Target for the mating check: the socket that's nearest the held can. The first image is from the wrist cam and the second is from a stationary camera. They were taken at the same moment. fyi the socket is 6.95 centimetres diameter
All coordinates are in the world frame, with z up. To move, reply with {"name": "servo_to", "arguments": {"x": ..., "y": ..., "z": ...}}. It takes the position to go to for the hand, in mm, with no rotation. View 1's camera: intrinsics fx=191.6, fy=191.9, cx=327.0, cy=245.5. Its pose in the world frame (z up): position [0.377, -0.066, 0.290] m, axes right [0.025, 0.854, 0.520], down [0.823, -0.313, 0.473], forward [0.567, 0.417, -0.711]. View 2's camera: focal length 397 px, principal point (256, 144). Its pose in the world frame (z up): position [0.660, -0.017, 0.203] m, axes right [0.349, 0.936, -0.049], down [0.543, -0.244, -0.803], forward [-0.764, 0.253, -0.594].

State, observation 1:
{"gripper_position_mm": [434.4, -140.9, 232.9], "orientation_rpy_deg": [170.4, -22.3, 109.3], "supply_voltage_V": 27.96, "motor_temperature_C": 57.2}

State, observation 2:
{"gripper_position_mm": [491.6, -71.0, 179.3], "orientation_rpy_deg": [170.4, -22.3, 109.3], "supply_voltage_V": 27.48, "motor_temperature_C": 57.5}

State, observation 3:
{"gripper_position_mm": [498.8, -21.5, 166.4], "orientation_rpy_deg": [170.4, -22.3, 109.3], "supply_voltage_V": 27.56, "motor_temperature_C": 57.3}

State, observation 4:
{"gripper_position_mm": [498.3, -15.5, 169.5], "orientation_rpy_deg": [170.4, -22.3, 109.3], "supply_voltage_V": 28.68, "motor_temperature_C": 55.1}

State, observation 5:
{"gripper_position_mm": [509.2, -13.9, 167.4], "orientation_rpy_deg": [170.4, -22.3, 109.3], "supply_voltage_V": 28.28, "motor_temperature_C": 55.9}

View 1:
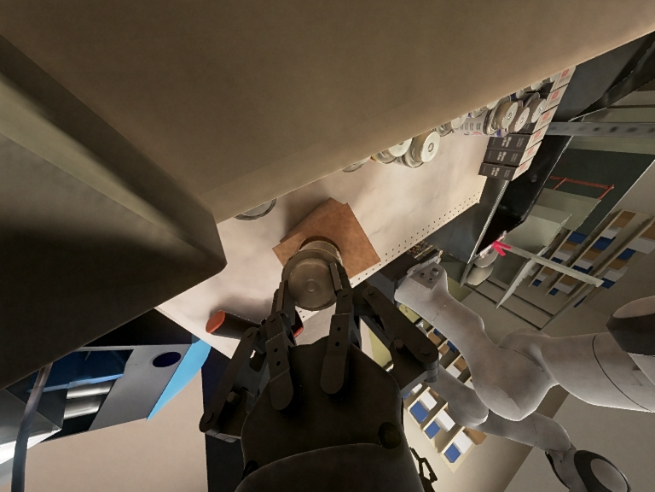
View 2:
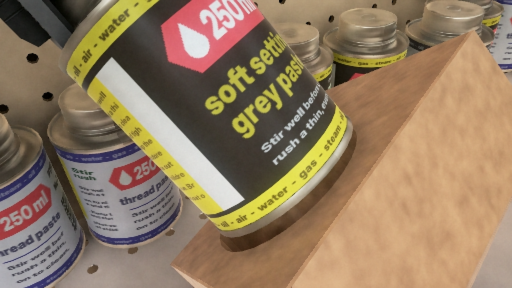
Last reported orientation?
[170.4, -22.3, 109.3]
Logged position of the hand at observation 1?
[434.4, -140.9, 232.9]
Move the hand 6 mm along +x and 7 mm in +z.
{"name": "servo_to", "arguments": {"x": 515.2, "y": -13.9, "z": 174.4}}
